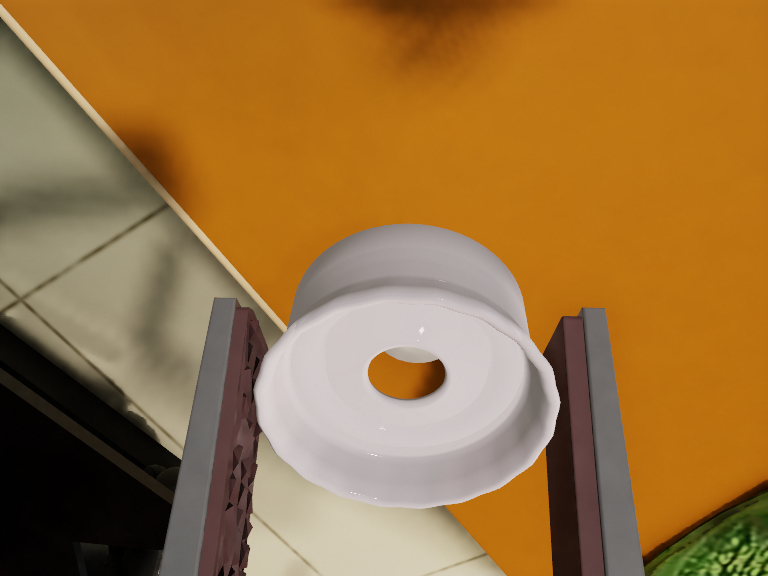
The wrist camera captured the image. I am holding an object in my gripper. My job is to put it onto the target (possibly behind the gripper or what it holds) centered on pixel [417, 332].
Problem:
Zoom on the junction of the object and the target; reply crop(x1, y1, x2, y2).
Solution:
crop(260, 170, 590, 500)
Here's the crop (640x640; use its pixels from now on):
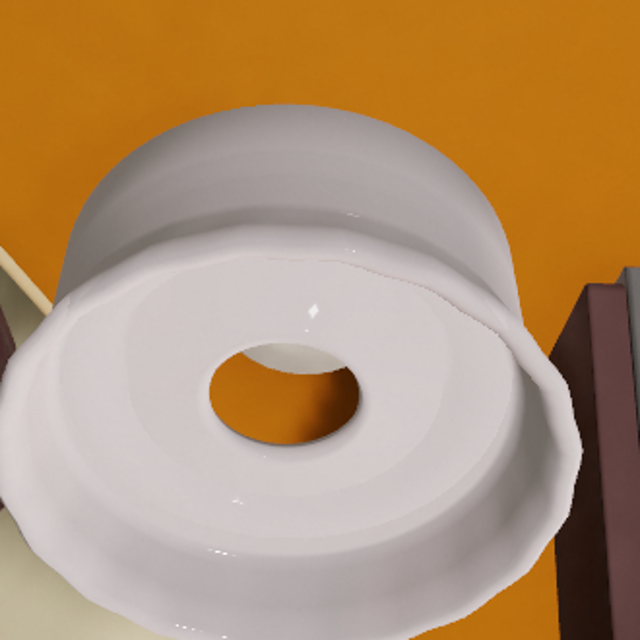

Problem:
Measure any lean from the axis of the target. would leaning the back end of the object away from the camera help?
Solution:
no

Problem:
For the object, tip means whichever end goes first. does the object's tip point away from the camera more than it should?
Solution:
no

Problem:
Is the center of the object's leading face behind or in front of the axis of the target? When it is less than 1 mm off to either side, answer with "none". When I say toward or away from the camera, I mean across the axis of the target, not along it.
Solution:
In front

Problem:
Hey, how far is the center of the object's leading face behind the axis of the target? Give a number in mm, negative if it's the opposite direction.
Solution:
-3.4

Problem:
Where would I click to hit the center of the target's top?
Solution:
[304, 315]

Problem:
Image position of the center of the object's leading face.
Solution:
[287, 293]

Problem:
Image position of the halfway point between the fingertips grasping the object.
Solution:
[285, 315]

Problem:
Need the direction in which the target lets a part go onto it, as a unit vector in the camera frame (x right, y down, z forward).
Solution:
[0.05, -0.55, 0.83]

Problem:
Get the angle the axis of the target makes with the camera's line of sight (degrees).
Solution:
37.1°

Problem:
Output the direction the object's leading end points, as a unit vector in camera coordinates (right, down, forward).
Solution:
[0.05, -0.59, 0.80]

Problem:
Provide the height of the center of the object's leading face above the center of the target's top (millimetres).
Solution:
1.3 mm

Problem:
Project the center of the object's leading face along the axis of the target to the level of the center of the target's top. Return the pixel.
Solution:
[287, 285]

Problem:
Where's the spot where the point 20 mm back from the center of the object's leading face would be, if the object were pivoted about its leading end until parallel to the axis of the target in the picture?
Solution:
[281, 438]
